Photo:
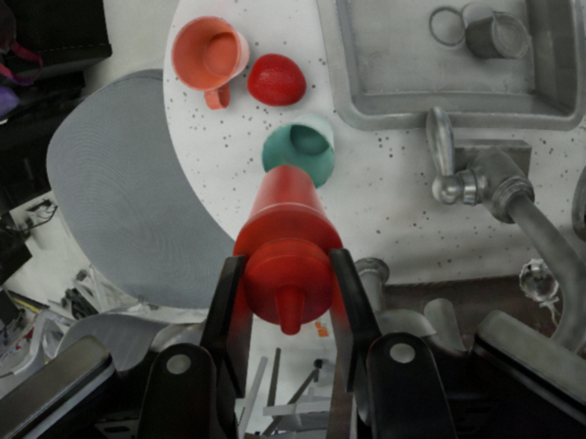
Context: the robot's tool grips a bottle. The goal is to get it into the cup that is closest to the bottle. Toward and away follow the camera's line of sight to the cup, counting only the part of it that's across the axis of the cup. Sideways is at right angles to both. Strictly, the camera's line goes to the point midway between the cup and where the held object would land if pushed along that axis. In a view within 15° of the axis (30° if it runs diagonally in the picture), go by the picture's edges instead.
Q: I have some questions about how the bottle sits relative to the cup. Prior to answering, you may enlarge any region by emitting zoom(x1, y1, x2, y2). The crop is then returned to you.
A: zoom(130, 80, 420, 370)
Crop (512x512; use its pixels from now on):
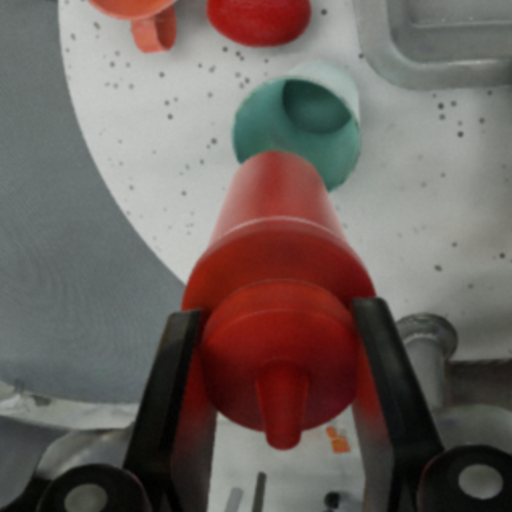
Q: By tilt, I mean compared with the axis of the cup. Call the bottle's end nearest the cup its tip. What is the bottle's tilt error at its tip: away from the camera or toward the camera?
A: The tip is off by 11.3° away from the camera.
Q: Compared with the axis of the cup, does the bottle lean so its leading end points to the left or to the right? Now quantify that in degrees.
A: Left, 8.4°
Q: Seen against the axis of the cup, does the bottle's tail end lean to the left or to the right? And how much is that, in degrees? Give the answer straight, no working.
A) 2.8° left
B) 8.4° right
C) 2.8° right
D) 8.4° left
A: B
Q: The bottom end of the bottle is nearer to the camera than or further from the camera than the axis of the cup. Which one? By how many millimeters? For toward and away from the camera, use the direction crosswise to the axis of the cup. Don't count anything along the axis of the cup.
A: Further, 8.6 mm
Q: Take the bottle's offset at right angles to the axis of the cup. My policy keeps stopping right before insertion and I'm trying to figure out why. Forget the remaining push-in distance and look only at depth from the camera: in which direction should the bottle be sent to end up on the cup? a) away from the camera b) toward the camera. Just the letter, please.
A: b
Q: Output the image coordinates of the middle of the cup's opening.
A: (294, 140)
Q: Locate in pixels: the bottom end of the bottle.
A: (276, 196)
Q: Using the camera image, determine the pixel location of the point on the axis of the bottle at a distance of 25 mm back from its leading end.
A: (277, 225)
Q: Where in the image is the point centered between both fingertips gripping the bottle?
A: (281, 348)
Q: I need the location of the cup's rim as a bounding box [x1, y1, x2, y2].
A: [234, 80, 356, 197]
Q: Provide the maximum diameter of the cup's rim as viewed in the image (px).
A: 125 px
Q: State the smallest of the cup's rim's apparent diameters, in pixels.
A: 115 px
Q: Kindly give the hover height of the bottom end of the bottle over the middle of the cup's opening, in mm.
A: 29.0 mm
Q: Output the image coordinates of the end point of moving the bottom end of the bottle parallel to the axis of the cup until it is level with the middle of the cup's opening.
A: (293, 164)
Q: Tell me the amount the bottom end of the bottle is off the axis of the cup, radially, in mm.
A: 9.3 mm
